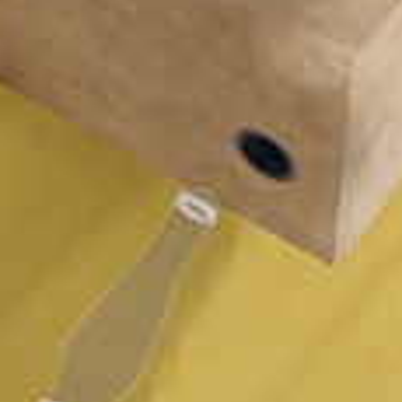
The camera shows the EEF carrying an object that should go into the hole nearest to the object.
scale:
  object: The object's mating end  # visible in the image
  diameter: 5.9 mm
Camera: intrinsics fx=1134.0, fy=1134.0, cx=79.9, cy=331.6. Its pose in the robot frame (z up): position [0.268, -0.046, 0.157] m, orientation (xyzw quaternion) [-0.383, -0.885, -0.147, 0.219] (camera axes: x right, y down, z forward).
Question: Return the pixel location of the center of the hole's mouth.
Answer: [265, 156]
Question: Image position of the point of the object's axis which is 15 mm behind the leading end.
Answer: [143, 292]
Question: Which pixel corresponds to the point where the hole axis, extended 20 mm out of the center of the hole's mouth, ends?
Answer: [167, 277]
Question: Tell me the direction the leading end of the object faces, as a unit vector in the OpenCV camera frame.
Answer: [0.52, -0.83, 0.22]
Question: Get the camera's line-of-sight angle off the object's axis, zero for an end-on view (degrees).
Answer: 68
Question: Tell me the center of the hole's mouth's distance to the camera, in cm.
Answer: 13.9 cm
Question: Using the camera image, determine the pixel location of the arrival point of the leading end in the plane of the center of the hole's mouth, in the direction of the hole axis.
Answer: [248, 139]
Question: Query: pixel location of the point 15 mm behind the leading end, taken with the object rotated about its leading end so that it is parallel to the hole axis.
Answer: [132, 281]
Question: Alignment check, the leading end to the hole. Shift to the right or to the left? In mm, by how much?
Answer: 2.8 mm right
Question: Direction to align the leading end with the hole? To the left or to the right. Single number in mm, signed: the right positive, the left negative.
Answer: 2.8
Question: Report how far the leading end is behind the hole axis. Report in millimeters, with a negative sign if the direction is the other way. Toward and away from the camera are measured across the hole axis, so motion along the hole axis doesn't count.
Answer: -0.5
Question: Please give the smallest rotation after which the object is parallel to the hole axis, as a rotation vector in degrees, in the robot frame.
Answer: [0, 0, -8]
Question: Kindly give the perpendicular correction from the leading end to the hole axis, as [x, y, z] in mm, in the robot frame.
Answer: [0.0, 2.7, 0.8]
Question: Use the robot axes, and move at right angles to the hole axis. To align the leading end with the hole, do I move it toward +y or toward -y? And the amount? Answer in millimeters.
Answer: 2.7 mm +y
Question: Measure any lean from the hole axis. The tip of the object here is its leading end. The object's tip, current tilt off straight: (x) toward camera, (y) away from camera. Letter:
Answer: x
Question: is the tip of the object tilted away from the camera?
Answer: no
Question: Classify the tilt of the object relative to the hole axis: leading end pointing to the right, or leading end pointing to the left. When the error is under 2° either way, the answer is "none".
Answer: Left
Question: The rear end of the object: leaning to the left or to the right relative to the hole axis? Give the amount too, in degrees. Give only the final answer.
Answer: 7° right
